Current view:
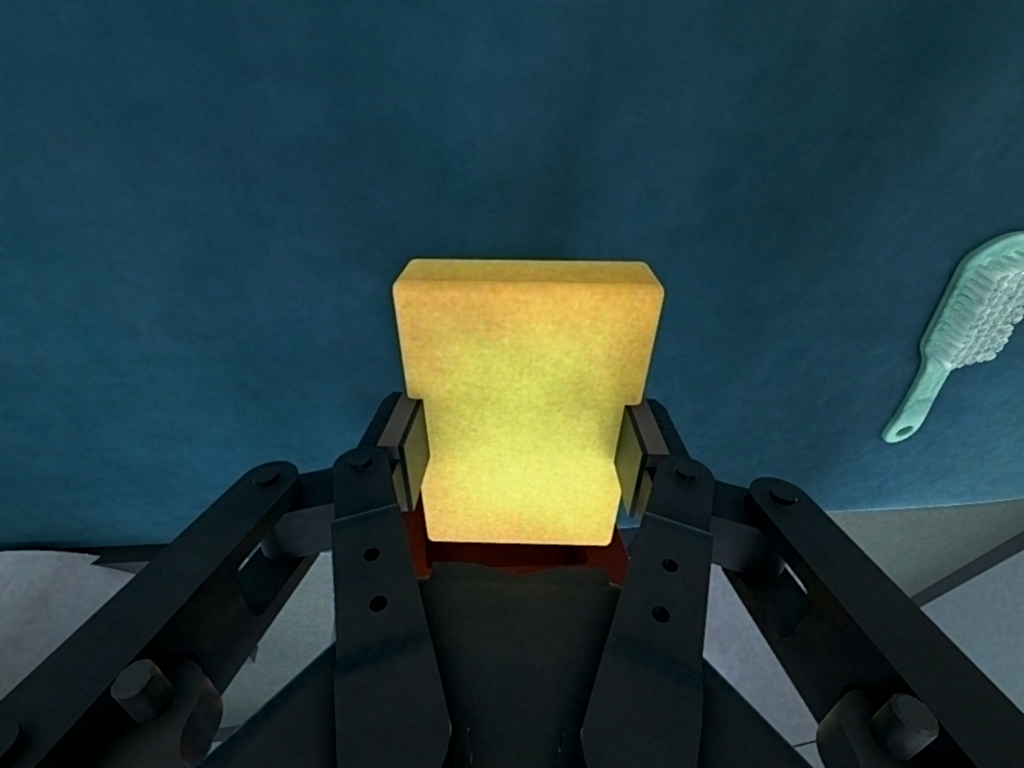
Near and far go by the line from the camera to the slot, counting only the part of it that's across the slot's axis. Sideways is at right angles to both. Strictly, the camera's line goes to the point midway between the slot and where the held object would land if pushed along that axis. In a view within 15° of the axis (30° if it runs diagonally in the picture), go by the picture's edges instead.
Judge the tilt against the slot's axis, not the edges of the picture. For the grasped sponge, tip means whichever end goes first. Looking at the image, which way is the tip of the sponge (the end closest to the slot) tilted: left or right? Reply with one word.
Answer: right

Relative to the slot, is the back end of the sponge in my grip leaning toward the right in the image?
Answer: No

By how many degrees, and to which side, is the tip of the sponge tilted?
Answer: 18° to the right

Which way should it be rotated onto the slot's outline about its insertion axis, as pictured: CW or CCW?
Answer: CCW

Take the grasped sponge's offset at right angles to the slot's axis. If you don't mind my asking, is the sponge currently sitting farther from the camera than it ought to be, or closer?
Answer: closer

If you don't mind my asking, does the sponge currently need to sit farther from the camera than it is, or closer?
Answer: farther
